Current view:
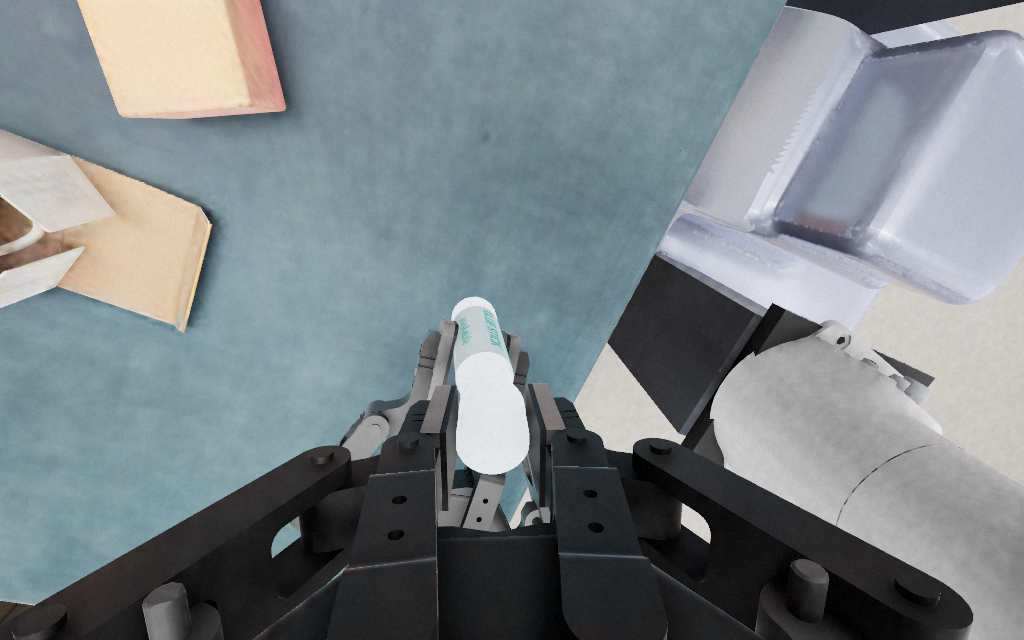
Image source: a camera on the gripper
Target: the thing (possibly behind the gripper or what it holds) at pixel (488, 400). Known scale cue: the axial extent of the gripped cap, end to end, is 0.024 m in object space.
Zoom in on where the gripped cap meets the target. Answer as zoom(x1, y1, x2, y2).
zoom(420, 350, 540, 470)
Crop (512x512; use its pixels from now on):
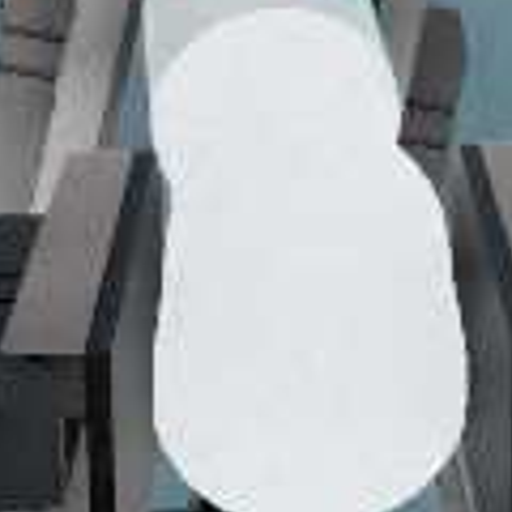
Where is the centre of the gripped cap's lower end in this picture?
(307, 246)
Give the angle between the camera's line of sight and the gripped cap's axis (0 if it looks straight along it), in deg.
27
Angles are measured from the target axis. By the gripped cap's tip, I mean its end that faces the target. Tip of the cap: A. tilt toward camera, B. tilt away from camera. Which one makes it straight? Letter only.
A
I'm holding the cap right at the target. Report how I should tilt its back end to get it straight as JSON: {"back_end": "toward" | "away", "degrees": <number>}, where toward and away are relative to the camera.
{"back_end": "away", "degrees": 6}
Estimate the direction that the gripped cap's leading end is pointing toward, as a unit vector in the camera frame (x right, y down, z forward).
[-0.05, -0.28, 0.96]
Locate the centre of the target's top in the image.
(294, 217)
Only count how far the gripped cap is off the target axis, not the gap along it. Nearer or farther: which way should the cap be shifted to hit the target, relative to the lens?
Nearer
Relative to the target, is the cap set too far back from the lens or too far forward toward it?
Too far back from the lens, 1.9 mm.
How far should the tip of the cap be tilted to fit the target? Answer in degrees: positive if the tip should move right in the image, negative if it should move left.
-4°
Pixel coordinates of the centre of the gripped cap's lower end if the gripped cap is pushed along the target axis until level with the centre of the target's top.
(304, 234)
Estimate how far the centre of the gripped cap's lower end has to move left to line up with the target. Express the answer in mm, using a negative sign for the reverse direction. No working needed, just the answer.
0.6
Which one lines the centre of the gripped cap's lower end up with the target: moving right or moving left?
Left
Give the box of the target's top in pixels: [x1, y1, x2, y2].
[173, 112, 411, 316]
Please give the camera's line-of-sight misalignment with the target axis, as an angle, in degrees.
32
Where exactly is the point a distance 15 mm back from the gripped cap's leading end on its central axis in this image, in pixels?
(309, 335)
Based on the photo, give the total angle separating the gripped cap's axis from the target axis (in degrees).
8
